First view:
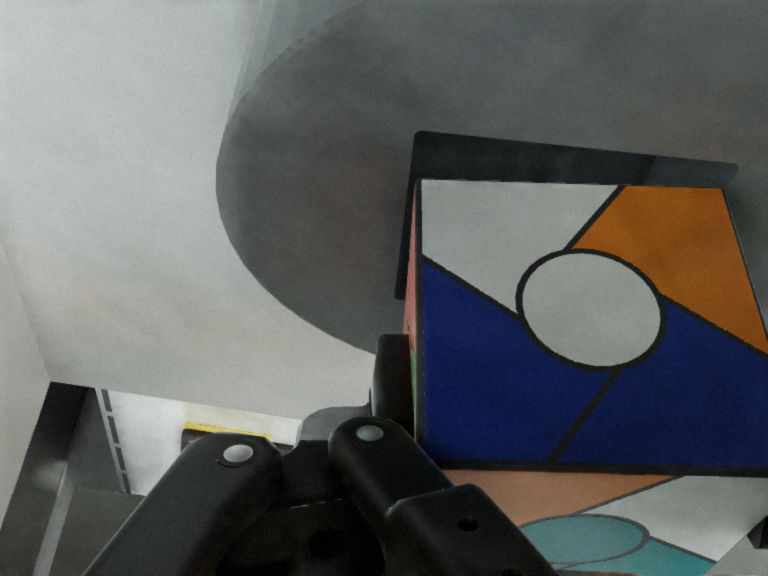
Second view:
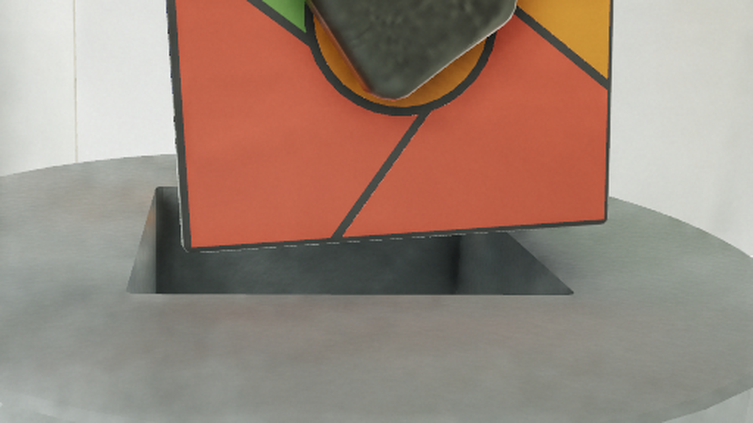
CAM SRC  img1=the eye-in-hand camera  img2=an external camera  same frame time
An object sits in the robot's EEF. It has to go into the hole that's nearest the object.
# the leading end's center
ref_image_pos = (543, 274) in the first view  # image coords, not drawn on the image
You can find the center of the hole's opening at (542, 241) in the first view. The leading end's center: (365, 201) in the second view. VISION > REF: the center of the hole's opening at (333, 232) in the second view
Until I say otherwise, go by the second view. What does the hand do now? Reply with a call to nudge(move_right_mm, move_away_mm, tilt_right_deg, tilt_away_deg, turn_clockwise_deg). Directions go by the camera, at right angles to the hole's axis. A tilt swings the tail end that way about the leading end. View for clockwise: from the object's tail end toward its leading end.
nudge(-4.9, -1.9, 5, -3, 2)
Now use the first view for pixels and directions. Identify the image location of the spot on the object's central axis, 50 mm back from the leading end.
(570, 500)
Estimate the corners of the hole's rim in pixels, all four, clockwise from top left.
(414, 129), (741, 164), (638, 325), (393, 299)
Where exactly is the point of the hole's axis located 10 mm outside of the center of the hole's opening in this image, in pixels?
(543, 281)
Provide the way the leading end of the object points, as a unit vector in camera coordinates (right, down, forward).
[0.02, -0.80, 0.59]
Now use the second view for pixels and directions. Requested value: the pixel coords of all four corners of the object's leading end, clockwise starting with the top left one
(184, 183), (480, 167), (612, 225), (182, 255)
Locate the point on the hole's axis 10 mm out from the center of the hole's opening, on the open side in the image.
(336, 171)
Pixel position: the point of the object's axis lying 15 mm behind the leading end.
(363, 108)
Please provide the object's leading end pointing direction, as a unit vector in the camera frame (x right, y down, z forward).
[0.02, 0.98, 0.19]
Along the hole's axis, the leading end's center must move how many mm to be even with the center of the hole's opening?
4.9 mm
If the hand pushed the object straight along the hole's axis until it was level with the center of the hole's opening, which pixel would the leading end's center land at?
(363, 230)
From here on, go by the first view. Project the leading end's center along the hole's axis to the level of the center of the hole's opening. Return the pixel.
(542, 255)
